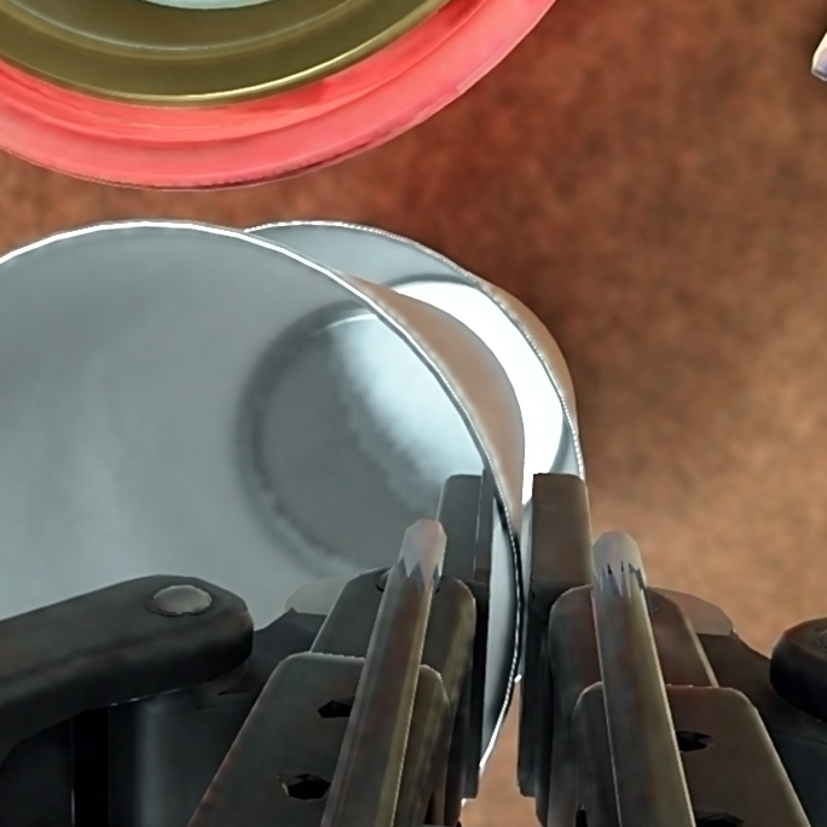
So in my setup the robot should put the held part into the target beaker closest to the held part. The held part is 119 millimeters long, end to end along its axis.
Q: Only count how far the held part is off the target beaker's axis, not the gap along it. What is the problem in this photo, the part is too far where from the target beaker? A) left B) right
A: B
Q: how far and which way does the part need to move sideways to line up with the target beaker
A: 16 mm left
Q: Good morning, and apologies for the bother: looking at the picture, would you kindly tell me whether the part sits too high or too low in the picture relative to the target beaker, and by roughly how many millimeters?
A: Too high, by 13 mm
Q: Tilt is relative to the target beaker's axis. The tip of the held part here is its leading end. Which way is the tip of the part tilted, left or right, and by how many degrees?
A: Left, 2 degrees
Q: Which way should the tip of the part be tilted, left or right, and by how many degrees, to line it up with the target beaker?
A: Right, 2 degrees
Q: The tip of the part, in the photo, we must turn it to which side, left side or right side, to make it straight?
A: right
